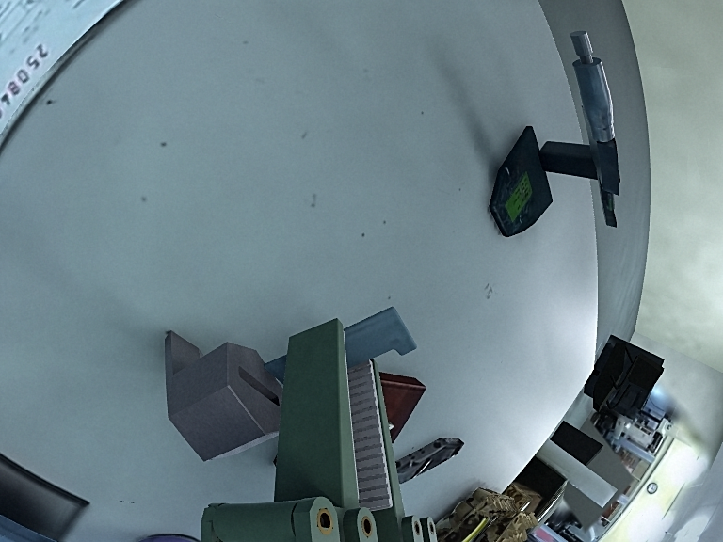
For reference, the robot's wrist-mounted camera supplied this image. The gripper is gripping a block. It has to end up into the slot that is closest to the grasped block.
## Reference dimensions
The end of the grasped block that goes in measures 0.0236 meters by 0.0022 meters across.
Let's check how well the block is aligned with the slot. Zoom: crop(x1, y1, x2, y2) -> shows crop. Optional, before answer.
crop(220, 210, 450, 440)
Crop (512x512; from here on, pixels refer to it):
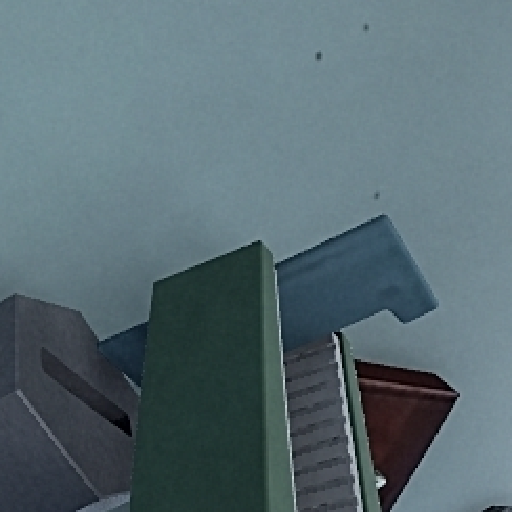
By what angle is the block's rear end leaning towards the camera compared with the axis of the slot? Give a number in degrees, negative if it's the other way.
7
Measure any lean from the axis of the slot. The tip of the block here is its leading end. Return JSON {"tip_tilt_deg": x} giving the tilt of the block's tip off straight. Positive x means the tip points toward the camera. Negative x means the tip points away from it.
{"tip_tilt_deg": -7}
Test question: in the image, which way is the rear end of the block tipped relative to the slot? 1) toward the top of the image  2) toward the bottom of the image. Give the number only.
2
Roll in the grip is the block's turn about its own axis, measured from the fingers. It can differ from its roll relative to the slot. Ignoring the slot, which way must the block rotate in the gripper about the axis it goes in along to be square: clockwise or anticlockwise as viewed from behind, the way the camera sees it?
anticlockwise
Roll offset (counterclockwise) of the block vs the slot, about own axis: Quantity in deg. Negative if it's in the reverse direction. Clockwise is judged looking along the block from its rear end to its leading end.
-2
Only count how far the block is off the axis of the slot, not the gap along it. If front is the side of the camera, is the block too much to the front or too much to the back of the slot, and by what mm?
Too much to the back, 19.0 mm.
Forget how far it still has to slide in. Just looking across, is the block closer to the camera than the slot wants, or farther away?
farther away
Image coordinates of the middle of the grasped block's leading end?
(126, 375)
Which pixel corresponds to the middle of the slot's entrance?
(88, 394)
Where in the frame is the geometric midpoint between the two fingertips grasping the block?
(257, 328)
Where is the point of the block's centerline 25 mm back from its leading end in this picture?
(229, 337)
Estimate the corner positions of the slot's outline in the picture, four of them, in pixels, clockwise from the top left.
(40, 344), (128, 414), (133, 438), (41, 370)
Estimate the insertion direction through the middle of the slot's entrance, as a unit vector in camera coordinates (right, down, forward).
[-0.86, 0.51, 0.00]
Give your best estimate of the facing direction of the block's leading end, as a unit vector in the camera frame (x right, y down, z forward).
[-0.90, 0.41, 0.14]
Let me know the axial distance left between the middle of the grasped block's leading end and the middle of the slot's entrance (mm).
1.3
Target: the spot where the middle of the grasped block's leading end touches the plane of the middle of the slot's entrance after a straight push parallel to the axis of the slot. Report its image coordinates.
(122, 377)
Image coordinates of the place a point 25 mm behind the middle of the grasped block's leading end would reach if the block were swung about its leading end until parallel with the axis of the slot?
(225, 320)
